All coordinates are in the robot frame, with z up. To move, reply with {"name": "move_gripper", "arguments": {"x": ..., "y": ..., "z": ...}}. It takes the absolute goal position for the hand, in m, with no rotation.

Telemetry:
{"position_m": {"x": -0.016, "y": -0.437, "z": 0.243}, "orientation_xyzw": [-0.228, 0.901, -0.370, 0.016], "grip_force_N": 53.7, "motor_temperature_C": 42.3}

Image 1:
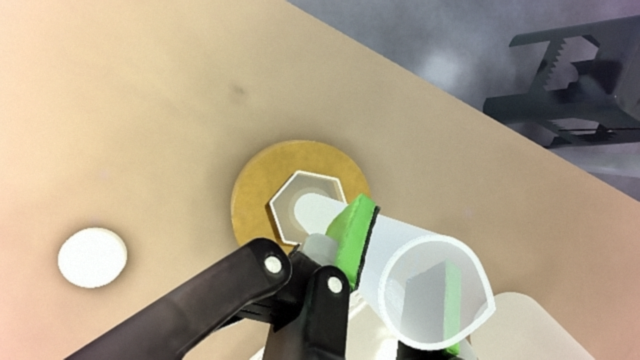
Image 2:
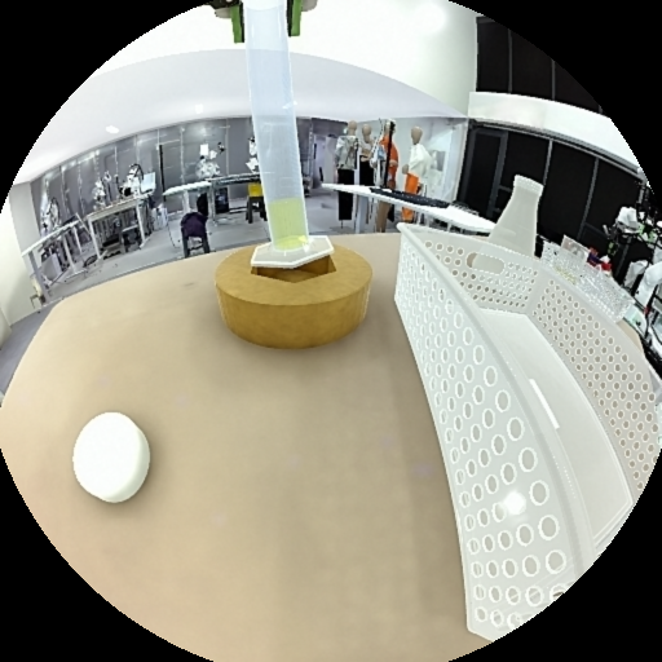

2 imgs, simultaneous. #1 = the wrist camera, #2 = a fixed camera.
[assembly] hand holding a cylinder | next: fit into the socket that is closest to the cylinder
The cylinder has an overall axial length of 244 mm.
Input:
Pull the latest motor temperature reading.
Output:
42.3 C

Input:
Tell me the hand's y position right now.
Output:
-0.437 m
